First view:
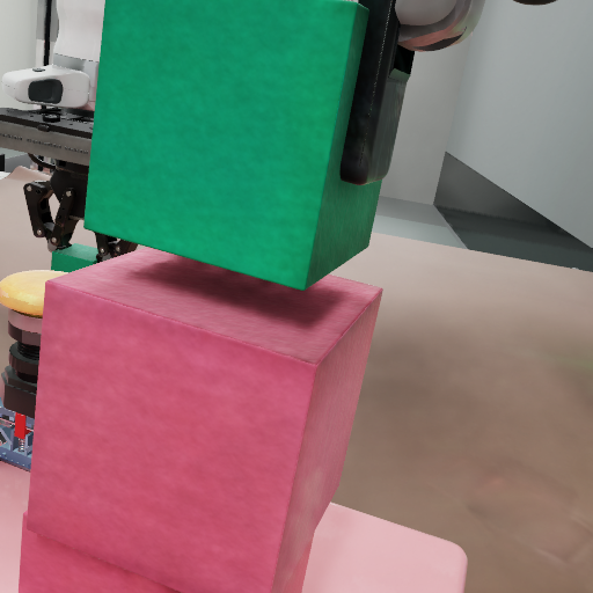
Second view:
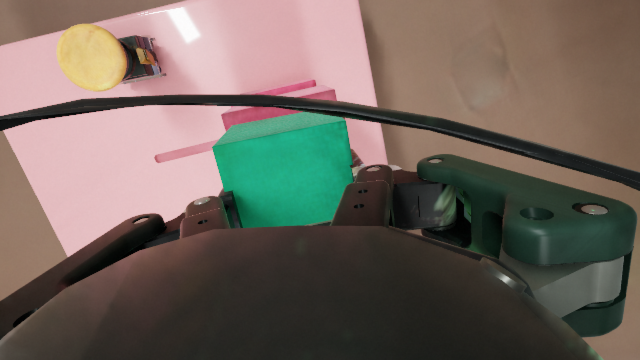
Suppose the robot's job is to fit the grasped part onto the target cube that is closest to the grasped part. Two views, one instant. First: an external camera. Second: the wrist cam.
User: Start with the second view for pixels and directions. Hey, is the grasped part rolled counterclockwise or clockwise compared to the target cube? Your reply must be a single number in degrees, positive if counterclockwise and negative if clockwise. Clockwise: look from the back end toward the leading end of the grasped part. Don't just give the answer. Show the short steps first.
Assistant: Across its leading end, its midline runs from [243, 172] to [338, 153]
Matched to the target cube, that would run from [243, 173] to [338, 152]
So it's rolled about 2° clockwise
Answer: -2
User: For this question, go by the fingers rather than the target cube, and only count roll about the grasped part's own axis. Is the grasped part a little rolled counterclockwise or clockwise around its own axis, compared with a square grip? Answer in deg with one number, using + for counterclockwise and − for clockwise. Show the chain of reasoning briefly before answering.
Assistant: Across its leading end, its midline runs from [243, 172] to [338, 153]
Square in the fingers, that would run from [243, 173] to [338, 152]
So it's rolled about 1° clockwise
Answer: -1
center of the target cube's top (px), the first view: [233, 283]
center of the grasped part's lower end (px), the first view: [239, 239]
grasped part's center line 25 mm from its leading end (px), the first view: [256, 128]
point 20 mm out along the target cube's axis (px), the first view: [245, 199]
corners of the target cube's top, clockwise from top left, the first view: [38, 280], [179, 233], [385, 285], [317, 361]
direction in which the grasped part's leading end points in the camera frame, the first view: [-0.17, 0.93, 0.31]
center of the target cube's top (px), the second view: [291, 157]
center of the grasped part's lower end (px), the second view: [291, 162]
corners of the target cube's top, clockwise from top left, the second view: [219, 114], [335, 88], [356, 197], [251, 221]
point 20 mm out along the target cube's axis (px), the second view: [291, 167]
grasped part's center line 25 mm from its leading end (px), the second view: [292, 177]
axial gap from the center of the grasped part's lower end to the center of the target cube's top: 10.7 mm
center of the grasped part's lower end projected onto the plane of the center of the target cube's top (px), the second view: [291, 158]
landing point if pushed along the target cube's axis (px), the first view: [233, 283]
